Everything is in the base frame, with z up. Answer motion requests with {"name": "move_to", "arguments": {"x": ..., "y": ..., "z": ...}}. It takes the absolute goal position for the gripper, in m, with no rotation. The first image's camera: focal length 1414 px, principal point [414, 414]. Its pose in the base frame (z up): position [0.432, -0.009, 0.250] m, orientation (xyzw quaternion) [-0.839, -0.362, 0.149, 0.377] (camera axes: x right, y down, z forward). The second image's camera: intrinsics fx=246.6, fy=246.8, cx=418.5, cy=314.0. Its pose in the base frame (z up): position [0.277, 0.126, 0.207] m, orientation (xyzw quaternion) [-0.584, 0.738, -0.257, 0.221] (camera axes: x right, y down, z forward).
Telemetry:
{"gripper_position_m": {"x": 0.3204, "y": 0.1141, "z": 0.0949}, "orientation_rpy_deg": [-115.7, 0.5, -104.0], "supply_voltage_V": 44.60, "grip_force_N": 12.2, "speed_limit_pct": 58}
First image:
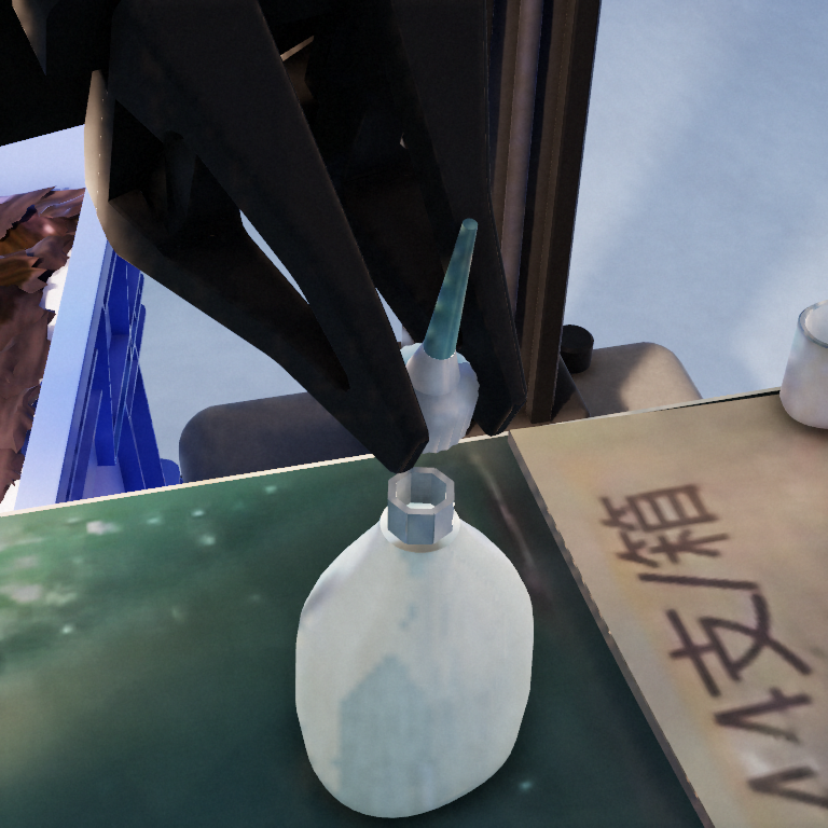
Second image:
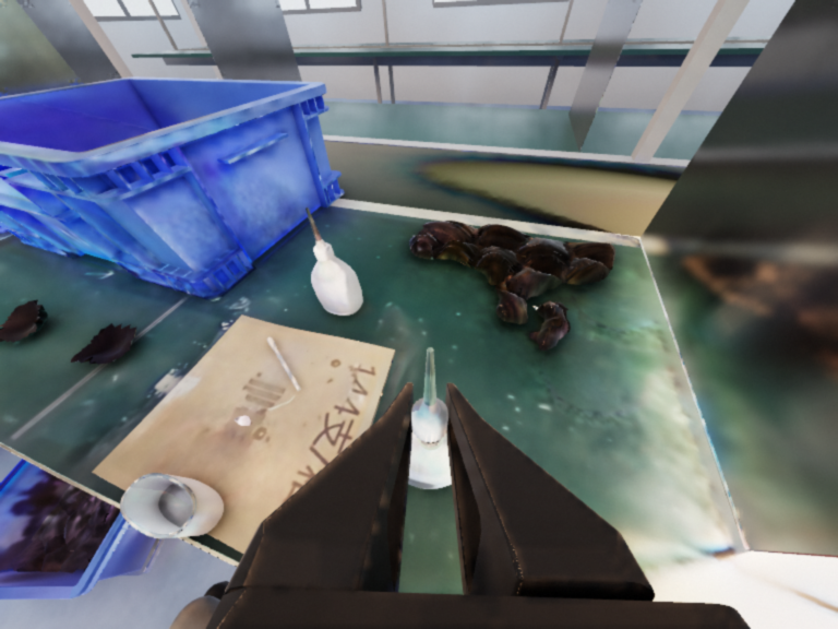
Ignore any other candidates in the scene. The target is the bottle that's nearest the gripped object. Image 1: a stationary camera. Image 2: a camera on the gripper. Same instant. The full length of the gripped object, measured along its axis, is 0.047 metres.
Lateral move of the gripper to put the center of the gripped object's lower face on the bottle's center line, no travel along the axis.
{"name": "move_to", "arguments": {"x": 0.3219, "y": 0.1131, "z": 0.0949}}

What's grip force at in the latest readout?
12.2 N

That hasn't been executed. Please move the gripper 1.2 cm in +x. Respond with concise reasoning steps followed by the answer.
Now at {"x": 0.3204, "y": 0.1141, "z": 0.0949}
Move by {"x": 0.0120, "y": 0.0000, "z": 0.0000}
x: 0.3204 + 0.0120 = 0.3324
y: 0.1141 + 0.0000 = 0.1141
z: 0.0949 + 0.0000 = 0.0949
Answer: {"name": "move_to", "arguments": {"x": 0.3324, "y": 0.1141, "z": 0.0949}}
